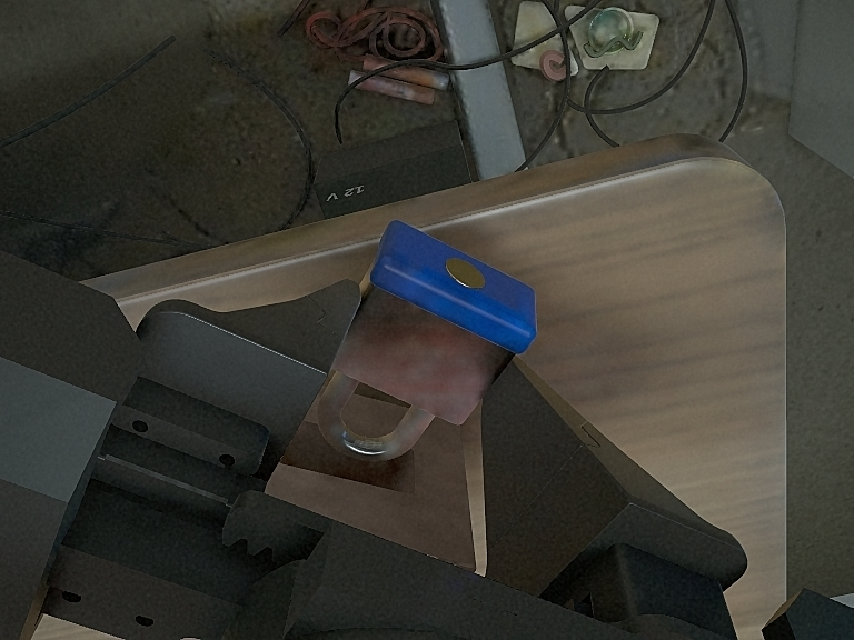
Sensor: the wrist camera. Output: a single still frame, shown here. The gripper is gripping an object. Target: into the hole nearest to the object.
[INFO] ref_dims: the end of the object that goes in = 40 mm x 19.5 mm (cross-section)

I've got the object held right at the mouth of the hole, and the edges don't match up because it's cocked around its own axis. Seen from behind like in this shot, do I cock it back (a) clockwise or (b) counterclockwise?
b
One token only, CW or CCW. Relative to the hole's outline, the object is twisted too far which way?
CW
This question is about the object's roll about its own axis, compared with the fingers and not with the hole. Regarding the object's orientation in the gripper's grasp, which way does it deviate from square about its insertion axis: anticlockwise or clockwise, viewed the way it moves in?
Clockwise
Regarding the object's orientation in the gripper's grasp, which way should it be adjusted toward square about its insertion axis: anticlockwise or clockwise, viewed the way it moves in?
Anticlockwise
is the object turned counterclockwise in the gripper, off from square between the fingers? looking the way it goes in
no
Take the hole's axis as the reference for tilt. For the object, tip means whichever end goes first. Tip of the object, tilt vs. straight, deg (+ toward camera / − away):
-5°
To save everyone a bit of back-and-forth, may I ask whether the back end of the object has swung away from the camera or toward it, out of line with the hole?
Toward
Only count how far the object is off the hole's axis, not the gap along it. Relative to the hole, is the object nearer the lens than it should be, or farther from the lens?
Nearer
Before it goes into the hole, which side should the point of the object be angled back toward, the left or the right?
It should be angled back toward the right.
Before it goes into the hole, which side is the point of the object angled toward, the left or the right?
It's angled toward the left.
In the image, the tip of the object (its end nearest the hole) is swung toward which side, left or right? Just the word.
left
